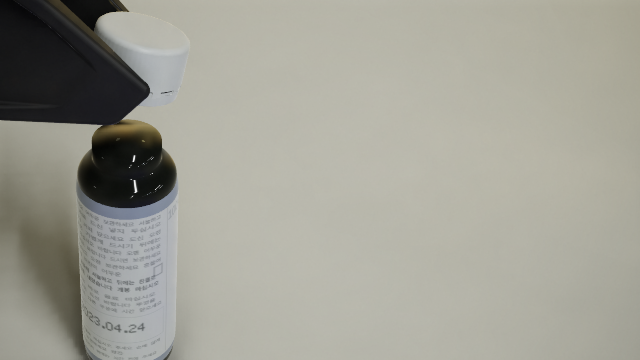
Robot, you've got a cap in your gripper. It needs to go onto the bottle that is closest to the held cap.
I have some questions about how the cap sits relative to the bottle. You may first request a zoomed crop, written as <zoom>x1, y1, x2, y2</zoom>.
<zoom>30, 40, 230, 240</zoom>
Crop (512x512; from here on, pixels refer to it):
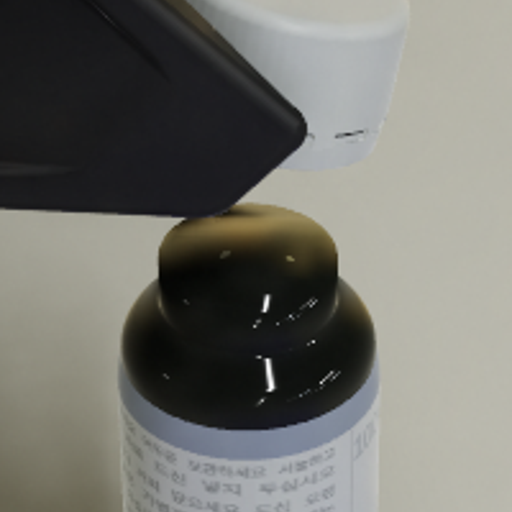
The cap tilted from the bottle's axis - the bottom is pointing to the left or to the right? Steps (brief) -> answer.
Bottom at (259, 115)
10 mm back along its center line: (284, 12)
If it were straight, that would be at (258, 19)
The difference has a component of 27.0 px to the right
At about 11.73 px/mm, that's 27.0 / 11.73 = 2.3 mm
Its top leans asin(2.3 / 10) = 13° that way, so its bottom points to the left
=> Left
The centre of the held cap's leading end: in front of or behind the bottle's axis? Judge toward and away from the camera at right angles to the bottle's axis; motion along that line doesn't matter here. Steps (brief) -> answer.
Bottom at (259, 115), bottle at (247, 256)
Gap along the axis ≈ 13.2 mm
Pushed straight on, it lands at (260, 234)
Its miss has a component of 21.2 px away from the viewer
Scale that way ≈ 6.72 px/mm
Offset = 21.2 / 6.72 = 3.2 mm
=> Behind
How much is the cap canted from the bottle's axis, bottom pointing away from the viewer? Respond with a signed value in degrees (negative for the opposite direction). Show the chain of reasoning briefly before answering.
If it were straight, the cap would be seen about 55° from end-on
It's seen about 66° from end-on
Its top leans 66 - 55 = 11° away from the viewer, so its bottom points toward the viewer
=> -11
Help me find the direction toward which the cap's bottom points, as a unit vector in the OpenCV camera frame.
[-0.29, 0.85, 0.43]
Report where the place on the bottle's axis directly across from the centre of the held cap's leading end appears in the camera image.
(246, 136)
